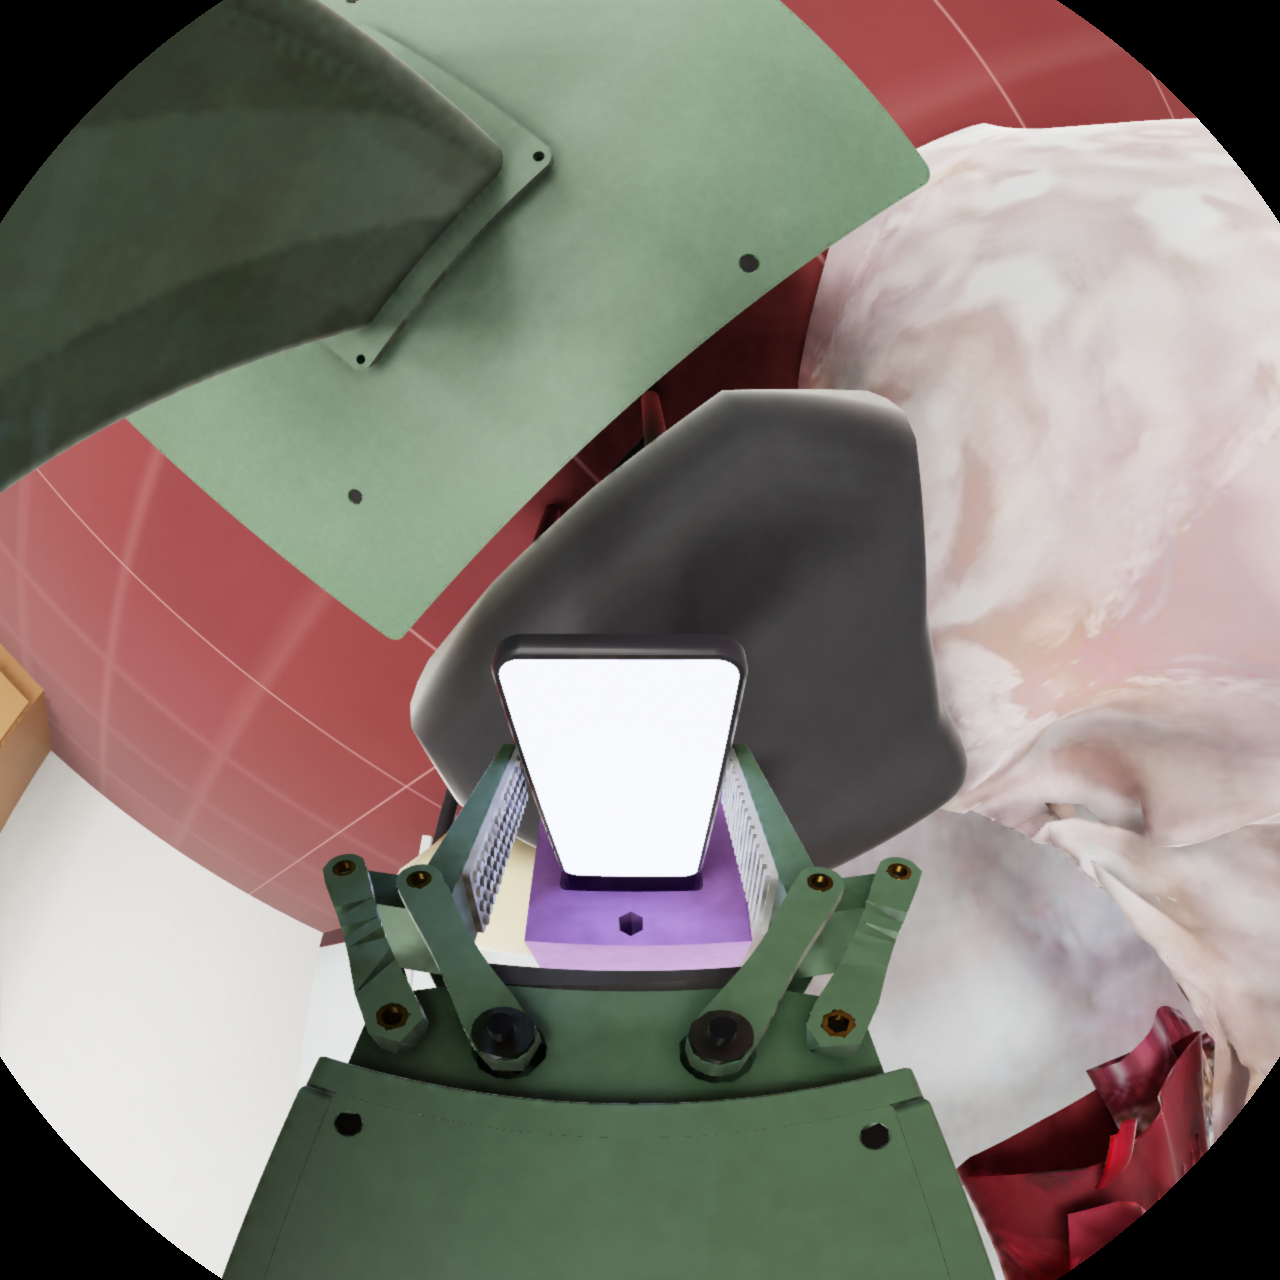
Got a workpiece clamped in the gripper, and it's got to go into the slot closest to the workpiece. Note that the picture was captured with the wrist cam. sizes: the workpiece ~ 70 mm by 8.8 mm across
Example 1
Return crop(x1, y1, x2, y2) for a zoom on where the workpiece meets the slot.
crop(430, 460, 970, 1000)
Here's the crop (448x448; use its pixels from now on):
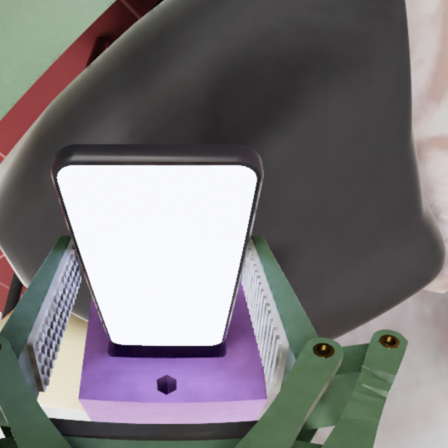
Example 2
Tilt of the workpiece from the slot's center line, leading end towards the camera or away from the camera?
away
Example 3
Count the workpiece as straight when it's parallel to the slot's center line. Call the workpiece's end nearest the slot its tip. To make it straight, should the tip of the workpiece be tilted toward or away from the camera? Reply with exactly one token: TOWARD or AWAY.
TOWARD
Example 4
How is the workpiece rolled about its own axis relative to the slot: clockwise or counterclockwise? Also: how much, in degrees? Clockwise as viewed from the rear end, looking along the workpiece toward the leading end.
0°
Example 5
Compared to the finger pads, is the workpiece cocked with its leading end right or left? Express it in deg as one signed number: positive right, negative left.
1
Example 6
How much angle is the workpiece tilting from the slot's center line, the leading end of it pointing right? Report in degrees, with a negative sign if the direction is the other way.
0
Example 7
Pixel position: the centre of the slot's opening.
(166,348)
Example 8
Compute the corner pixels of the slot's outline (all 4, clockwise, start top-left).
(109,337), (225,338), (226,357), (107,356)
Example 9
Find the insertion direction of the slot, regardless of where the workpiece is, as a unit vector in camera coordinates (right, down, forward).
[0.01, 0.79, 0.62]
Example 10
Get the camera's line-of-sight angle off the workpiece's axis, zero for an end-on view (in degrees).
21°
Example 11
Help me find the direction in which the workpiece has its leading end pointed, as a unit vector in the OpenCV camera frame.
[0.01, 0.72, 0.70]
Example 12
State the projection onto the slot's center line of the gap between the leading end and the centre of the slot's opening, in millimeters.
11 mm
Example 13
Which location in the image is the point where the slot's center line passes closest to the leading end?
(166,340)
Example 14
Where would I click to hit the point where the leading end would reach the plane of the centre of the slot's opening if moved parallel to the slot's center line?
(167,348)
